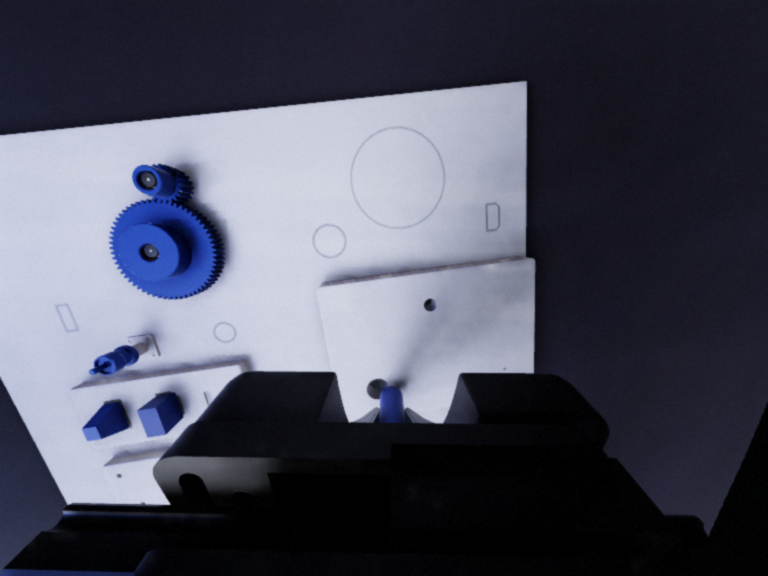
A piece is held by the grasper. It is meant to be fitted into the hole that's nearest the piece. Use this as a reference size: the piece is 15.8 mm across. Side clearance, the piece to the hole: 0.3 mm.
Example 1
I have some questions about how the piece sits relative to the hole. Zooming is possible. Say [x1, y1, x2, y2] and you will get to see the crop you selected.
[340, 350, 440, 450]
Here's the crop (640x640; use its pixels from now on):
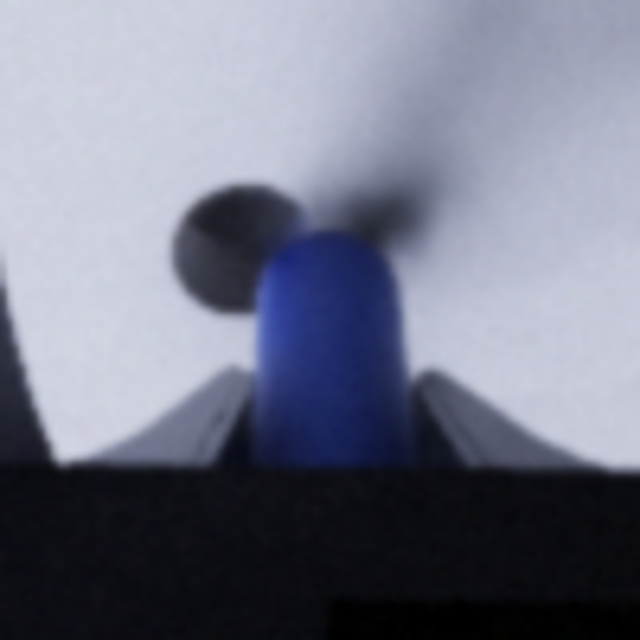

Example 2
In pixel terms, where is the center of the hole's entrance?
(245, 251)

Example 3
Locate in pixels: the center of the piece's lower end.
(329, 297)

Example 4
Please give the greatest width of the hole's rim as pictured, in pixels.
147 px

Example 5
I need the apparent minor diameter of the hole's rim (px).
129 px

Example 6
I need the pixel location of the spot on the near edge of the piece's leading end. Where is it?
(322, 228)

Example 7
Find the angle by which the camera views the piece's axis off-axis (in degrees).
27.2°

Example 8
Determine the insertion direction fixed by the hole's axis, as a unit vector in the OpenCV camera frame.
[-0.07, -0.21, 0.98]

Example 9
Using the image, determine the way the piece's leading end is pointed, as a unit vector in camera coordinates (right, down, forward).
[0.02, -0.05, 1.00]

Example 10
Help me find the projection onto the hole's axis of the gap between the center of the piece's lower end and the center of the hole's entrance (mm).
6.4 mm

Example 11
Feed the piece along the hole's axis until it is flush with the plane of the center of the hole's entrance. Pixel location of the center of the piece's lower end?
(324, 261)

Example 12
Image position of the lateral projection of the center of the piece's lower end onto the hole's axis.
(248, 287)

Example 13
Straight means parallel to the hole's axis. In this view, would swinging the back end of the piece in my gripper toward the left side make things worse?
Yes

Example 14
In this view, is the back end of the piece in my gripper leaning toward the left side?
Yes

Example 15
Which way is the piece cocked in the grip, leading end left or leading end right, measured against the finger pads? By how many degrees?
Left, 0.2°

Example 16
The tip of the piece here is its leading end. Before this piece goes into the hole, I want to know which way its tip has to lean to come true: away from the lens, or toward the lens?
Toward the lens

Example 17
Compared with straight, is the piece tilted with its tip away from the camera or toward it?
It's tilted with its tip away from the camera.

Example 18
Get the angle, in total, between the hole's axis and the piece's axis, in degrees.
10.5°
